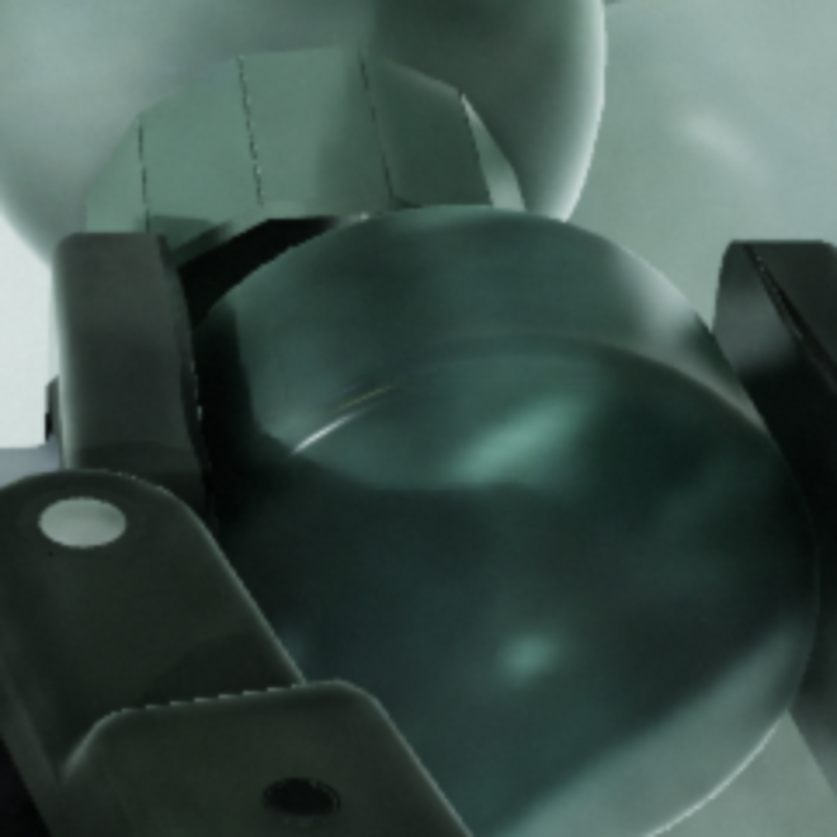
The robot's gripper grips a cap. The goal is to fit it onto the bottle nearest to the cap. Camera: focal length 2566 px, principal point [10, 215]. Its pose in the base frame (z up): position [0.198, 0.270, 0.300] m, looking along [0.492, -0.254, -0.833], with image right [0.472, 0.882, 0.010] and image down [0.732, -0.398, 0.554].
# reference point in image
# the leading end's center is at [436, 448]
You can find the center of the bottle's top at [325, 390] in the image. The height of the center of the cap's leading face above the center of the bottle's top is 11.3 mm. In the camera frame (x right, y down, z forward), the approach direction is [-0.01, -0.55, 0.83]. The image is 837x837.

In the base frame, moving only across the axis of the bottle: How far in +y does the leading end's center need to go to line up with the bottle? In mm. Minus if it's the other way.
-6.9
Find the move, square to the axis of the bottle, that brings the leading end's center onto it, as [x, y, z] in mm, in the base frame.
[0.8, -6.9, 0.0]
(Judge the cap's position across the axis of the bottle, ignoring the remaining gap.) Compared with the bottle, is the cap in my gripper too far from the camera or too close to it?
It's too close to the camera.
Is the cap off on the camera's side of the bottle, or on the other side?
the camera's side
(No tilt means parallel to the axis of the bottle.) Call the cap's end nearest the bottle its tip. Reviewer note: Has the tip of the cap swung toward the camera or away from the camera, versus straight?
The tip has swung 11° away from the camera.
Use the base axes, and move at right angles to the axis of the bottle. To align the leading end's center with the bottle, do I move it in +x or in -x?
+x
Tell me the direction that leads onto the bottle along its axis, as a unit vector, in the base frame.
[0.00, 0.00, -1.00]
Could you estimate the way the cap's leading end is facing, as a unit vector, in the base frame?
[0.16, -0.10, -0.98]
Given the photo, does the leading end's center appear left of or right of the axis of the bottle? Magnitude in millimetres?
Right, 6.5 mm
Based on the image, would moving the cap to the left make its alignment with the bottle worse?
No
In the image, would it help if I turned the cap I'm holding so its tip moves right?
Yes
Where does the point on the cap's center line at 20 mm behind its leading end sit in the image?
[497, 609]
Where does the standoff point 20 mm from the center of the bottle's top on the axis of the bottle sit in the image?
[361, 584]
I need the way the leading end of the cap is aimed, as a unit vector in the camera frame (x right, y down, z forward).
[-0.02, -0.38, 0.92]
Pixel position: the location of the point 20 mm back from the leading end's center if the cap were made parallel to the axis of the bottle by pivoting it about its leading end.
[487, 663]
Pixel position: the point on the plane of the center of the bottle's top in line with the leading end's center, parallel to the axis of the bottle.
[412, 344]
